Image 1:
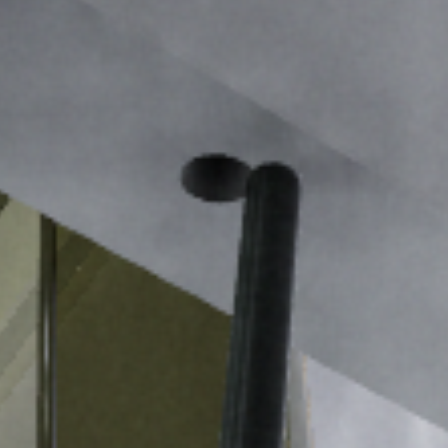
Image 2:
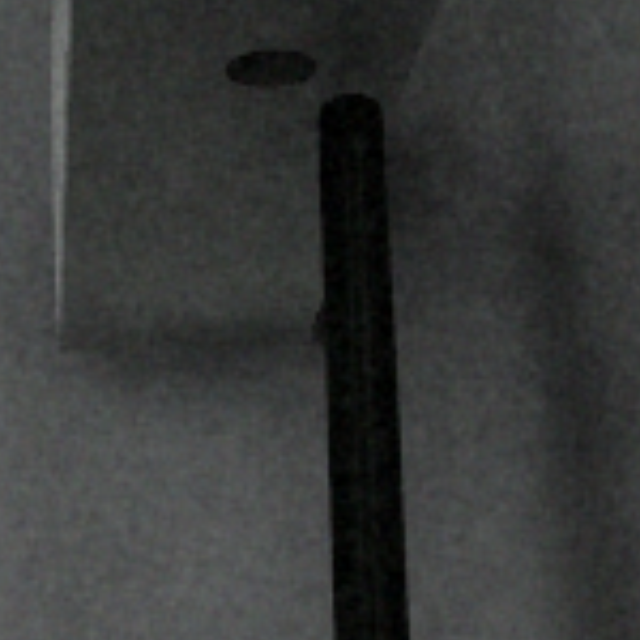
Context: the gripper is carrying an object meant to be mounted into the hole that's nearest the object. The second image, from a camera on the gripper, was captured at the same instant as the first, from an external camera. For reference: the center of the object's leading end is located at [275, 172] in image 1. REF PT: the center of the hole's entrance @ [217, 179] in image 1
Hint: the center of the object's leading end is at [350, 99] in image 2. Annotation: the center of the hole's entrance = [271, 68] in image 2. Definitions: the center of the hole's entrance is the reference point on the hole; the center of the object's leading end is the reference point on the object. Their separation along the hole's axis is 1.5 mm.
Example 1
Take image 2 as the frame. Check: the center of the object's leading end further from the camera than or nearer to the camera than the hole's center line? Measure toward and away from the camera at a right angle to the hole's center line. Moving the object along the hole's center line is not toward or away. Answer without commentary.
further
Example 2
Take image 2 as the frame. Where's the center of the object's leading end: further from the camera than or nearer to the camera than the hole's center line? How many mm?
2.1 mm further
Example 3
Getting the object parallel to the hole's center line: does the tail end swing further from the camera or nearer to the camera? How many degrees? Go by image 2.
1 degree further
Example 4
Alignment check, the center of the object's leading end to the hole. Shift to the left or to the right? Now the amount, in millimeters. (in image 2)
4.5 mm left
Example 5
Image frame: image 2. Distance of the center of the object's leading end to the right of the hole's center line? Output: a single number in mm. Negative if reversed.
4.5
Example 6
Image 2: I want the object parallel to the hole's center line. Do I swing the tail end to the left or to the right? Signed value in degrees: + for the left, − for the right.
-1
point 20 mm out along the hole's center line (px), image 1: [198, 412]
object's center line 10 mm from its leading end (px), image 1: [265, 286]
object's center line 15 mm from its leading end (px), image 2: [359, 316]
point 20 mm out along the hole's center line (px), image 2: [284, 364]
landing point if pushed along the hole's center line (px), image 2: [349, 79]
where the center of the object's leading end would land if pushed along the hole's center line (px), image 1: [276, 156]
